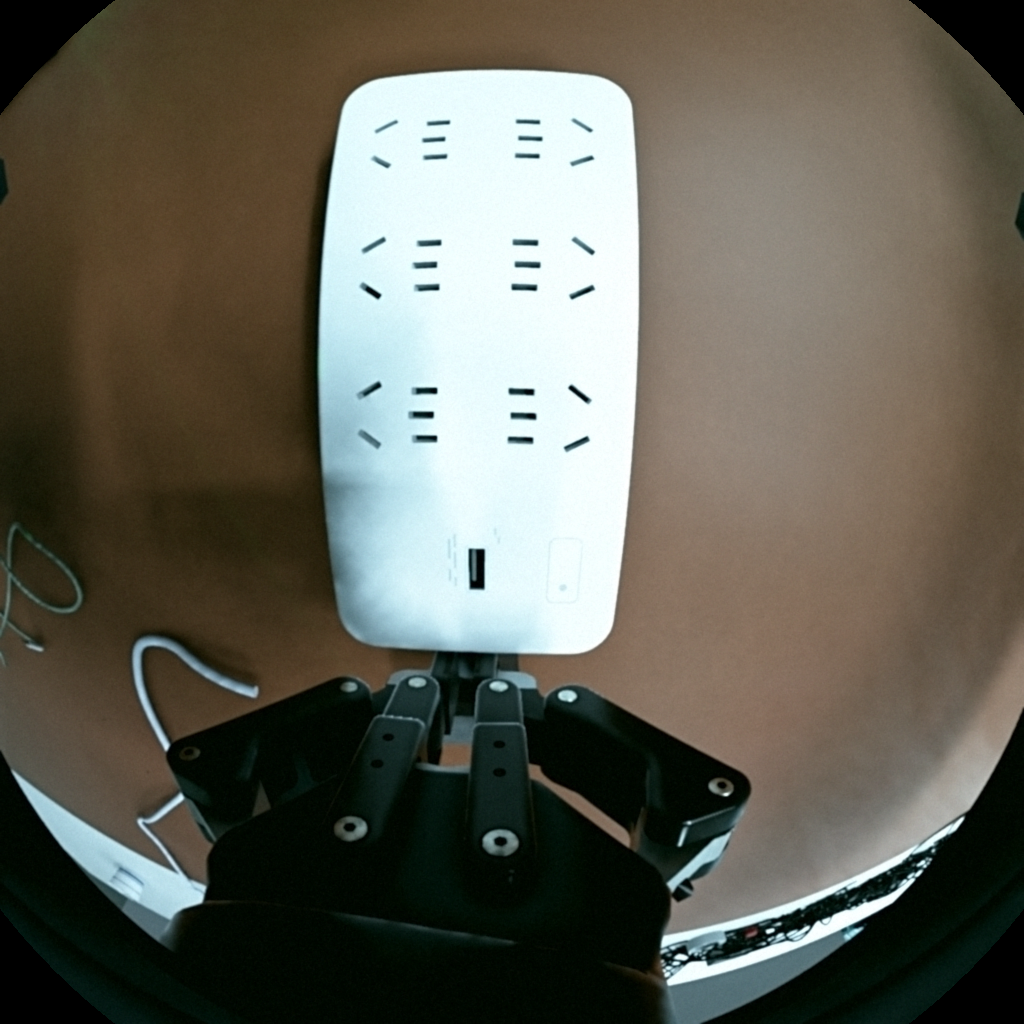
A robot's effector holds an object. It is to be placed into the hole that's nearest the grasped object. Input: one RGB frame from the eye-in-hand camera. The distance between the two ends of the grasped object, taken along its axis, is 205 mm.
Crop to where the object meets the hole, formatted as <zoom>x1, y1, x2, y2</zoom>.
<zoom>390, 580, 510, 700</zoom>
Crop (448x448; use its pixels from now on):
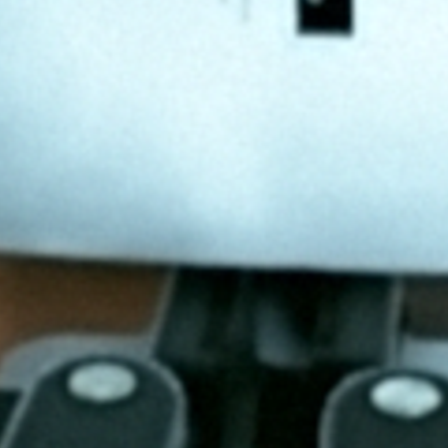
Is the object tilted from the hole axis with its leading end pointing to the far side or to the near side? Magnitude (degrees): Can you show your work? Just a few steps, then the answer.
Leading end at (297, 344)
30 mm back along its center line: (291, 77)
If it were straight, that would be at (287, 88)
The difference has a component of 11.8 px to the far side
At about 5.92 px/mm, that's 11.8 / 5.92 = 2.0 mm
Its rear end leans asin(2.0 / 30) = 4° that way, so its leading end points to the near side
So: near side, 4 degrees
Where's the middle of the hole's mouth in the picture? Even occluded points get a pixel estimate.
(302, 417)
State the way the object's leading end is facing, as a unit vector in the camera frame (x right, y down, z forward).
[-0.03, 0.96, 0.28]
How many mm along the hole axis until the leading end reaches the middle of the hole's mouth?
9.9 mm
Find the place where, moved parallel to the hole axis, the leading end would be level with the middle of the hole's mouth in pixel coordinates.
(300, 416)
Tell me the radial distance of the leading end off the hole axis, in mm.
0.3 mm
